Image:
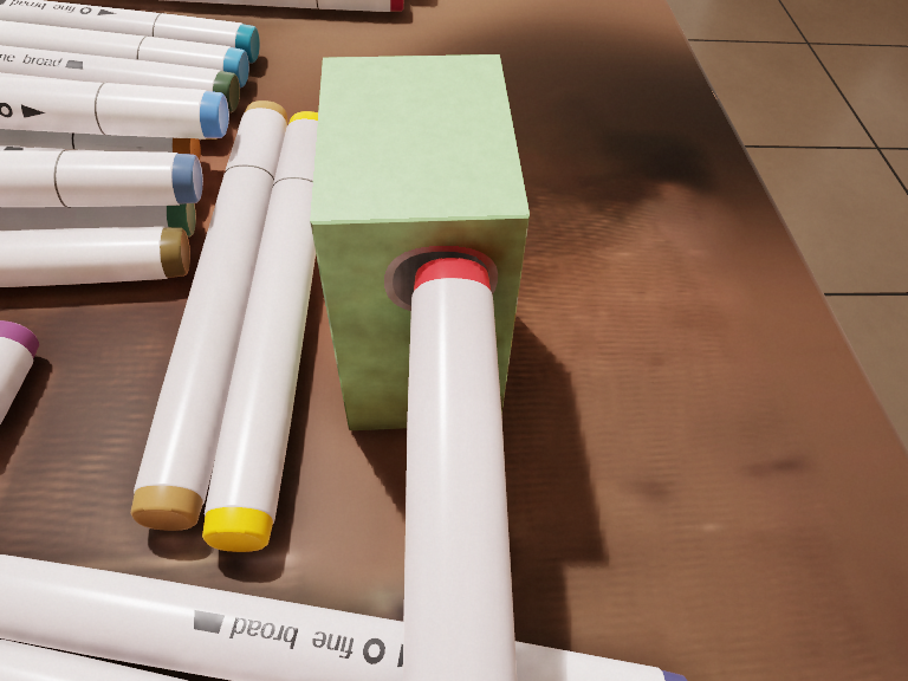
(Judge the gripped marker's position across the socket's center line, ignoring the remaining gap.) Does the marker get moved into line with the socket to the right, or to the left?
left
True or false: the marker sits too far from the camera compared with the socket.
False
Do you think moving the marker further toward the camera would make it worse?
Yes
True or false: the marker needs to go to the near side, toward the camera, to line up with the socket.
False
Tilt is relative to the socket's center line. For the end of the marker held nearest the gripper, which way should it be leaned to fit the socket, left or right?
right
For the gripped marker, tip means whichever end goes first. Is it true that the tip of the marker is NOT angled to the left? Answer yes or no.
yes
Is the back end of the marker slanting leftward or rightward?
It slants leftward.
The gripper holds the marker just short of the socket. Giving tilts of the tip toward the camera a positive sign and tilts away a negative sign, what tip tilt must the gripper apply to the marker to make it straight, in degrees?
-5°
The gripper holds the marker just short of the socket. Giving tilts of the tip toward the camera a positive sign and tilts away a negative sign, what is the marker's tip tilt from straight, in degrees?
+5°
